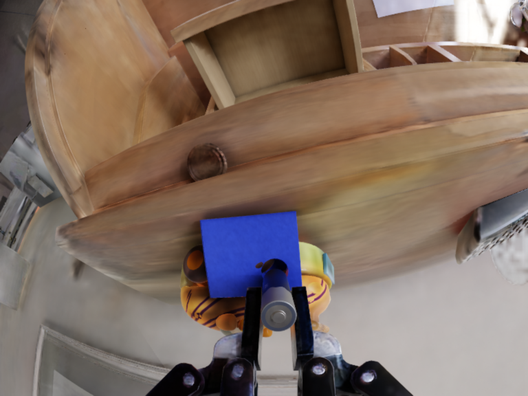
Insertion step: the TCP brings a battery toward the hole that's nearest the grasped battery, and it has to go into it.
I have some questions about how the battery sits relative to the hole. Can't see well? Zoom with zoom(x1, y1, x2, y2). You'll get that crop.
zoom(210, 230, 310, 330)
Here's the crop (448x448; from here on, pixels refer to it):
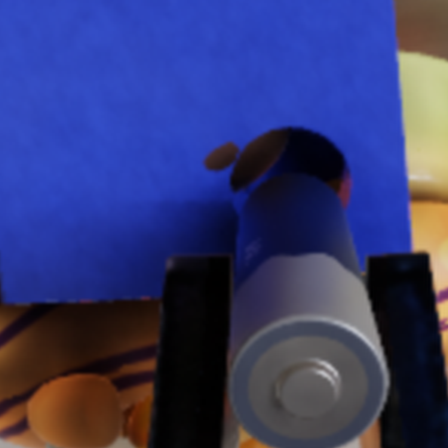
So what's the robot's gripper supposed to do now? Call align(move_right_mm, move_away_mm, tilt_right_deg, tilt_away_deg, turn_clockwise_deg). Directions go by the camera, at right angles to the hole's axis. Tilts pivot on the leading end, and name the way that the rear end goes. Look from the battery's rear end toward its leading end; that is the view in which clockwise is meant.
align(0.1, -4.7, 0, 1, 0)
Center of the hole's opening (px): (290, 185)
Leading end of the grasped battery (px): (292, 223)
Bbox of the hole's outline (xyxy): [229, 126, 351, 242]
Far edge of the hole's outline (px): (294, 242)
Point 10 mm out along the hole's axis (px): (292, 208)
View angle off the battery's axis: 17 deg
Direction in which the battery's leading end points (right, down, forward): [0.02, 0.05, 1.00]
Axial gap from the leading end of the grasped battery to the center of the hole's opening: 2 mm
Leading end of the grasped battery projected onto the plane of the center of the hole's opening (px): (292, 218)
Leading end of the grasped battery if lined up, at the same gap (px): (291, 190)
